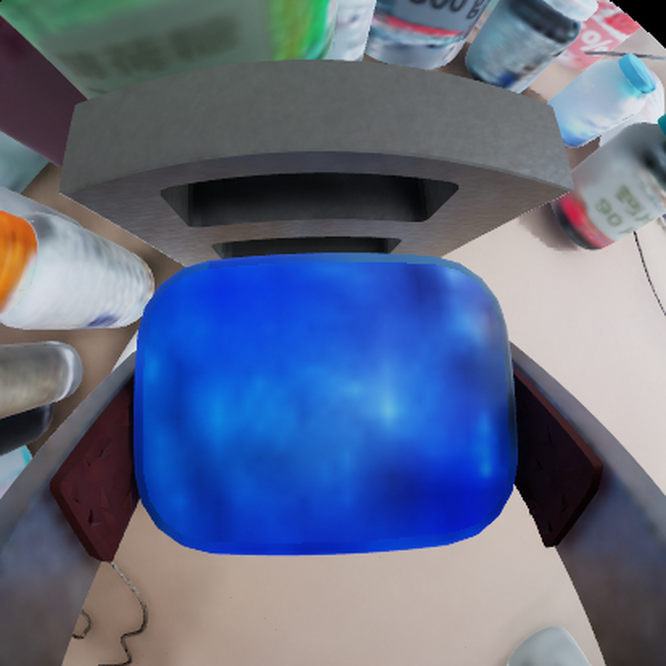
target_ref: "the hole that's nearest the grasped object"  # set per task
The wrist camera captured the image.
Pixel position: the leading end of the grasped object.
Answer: [320, 278]
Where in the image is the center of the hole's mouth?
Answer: [310, 199]
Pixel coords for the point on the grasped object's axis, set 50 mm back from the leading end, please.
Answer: [328, 535]
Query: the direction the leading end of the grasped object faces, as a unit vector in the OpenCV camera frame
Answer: [-0.03, -1.00, 0.04]
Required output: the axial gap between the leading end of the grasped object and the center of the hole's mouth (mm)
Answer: 22.9 mm
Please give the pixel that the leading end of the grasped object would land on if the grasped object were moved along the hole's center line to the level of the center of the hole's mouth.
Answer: [316, 176]
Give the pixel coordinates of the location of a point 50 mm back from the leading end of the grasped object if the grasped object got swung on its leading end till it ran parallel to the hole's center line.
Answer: [327, 513]
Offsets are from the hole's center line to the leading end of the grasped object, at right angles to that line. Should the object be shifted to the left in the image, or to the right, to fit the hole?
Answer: It should be shifted to the left.
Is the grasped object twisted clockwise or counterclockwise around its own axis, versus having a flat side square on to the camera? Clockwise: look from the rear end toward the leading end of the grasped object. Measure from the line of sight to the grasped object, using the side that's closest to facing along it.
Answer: Clockwise
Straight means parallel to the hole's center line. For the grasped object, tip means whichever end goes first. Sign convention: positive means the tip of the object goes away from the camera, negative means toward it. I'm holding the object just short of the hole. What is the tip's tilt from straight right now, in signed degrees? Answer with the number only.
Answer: 13.8
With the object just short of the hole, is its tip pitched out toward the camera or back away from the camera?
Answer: Back away from the camera
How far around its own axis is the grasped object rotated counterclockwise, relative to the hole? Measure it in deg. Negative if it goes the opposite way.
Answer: 1.7
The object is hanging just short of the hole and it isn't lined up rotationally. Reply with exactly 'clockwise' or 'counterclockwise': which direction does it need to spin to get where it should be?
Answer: clockwise
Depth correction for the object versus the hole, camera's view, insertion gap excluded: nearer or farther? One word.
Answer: farther
